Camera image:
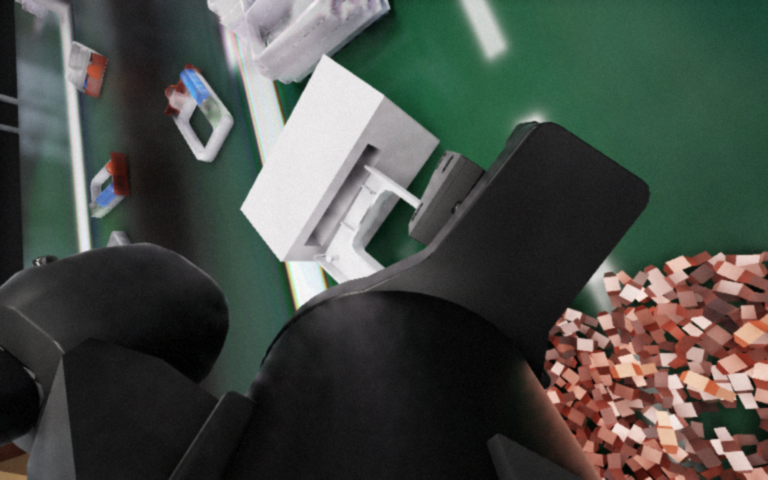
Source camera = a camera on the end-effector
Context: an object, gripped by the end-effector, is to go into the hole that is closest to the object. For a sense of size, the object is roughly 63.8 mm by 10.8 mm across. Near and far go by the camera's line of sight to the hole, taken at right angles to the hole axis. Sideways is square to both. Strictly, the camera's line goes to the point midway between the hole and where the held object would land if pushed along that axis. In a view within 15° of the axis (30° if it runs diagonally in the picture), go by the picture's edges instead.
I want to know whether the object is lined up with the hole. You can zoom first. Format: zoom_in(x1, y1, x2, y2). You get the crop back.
zoom_in(260, 130, 470, 340)
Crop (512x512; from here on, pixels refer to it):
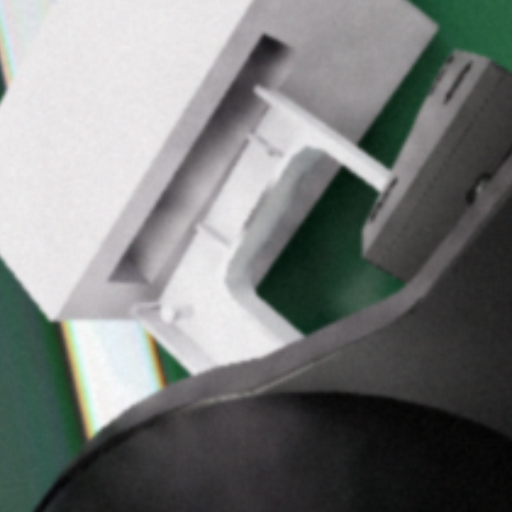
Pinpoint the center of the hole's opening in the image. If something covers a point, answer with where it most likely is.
(202, 169)
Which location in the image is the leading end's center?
(202, 205)
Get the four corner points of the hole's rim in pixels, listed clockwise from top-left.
(263, 32), (302, 53), (150, 284), (106, 281)
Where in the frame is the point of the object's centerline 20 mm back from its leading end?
(261, 254)
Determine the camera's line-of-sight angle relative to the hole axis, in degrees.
54
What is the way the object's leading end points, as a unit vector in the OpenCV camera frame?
[-0.72, -0.59, 0.37]
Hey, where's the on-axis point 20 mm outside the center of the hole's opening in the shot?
(255, 221)
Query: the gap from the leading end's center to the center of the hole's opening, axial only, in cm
0.25
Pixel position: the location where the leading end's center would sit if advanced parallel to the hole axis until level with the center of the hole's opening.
(196, 199)
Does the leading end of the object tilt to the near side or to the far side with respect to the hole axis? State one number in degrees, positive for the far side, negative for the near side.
-4
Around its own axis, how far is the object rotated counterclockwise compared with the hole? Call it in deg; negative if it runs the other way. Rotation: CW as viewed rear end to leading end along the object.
1
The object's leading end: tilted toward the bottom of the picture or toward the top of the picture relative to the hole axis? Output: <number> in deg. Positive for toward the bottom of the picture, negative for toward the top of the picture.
5
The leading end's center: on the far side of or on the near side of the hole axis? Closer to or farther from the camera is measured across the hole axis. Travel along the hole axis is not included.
Far side
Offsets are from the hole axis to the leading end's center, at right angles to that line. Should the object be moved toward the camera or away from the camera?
toward the camera
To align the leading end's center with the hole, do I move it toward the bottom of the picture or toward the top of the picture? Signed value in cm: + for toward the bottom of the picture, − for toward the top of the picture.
-0.59
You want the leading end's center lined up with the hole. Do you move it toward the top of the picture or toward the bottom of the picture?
Up
